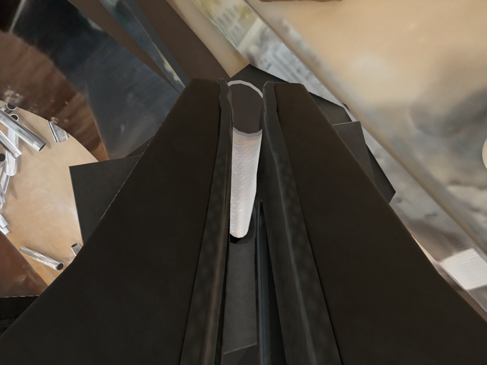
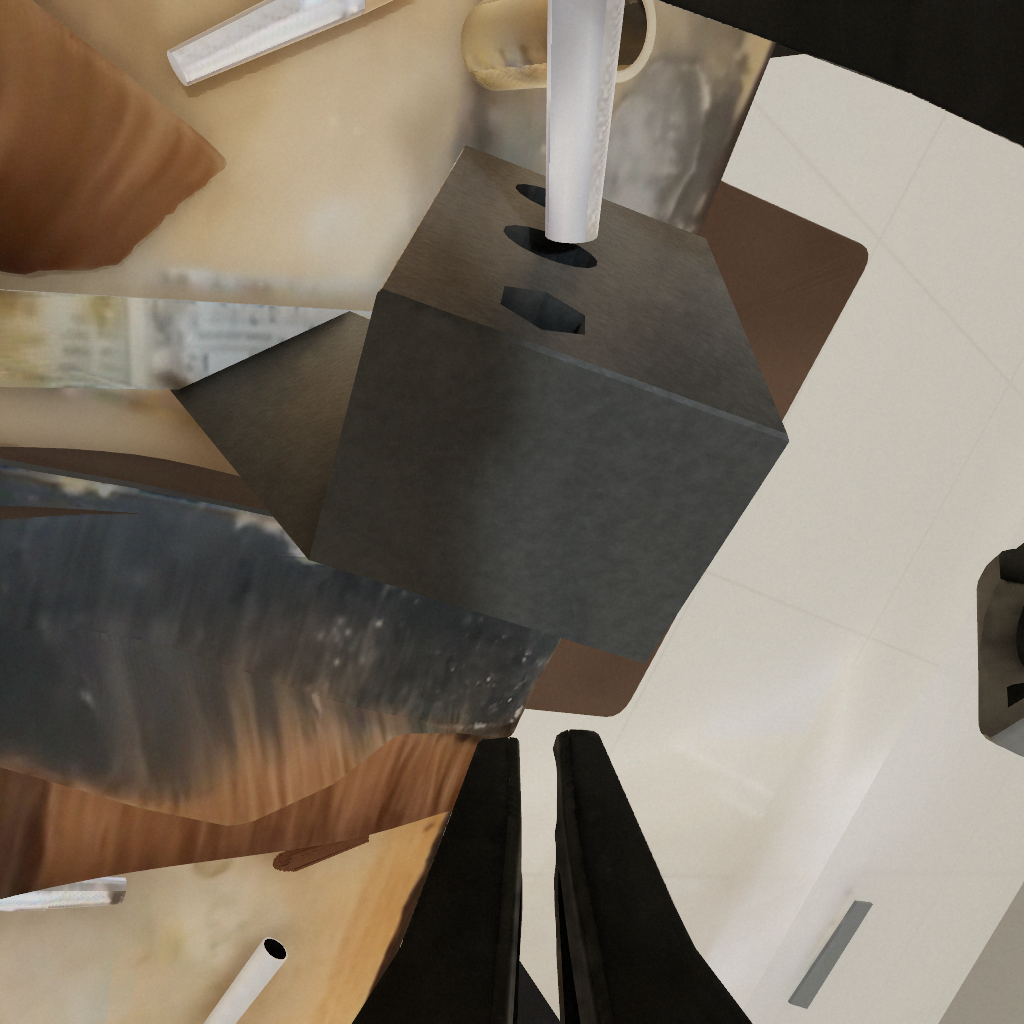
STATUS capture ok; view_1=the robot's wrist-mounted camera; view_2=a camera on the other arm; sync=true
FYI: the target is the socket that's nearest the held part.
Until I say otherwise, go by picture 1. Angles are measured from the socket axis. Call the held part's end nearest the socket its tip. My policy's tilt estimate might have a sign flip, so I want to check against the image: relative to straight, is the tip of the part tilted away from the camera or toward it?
The tip is tilted away from the camera.
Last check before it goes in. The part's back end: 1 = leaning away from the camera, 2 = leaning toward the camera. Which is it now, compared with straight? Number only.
2
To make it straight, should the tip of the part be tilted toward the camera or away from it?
The tip should be tilted 7° toward the camera.
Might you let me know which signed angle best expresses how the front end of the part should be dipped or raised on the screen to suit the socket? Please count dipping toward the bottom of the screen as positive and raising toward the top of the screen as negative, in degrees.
-19°
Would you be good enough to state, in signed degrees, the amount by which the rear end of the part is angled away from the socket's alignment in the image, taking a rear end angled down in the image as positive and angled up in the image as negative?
-19°
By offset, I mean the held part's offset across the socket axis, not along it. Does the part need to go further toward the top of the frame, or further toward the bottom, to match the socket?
Further toward the top
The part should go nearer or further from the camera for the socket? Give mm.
Further, 1.3 mm.
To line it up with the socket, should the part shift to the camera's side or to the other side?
the other side
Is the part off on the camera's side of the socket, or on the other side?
the camera's side
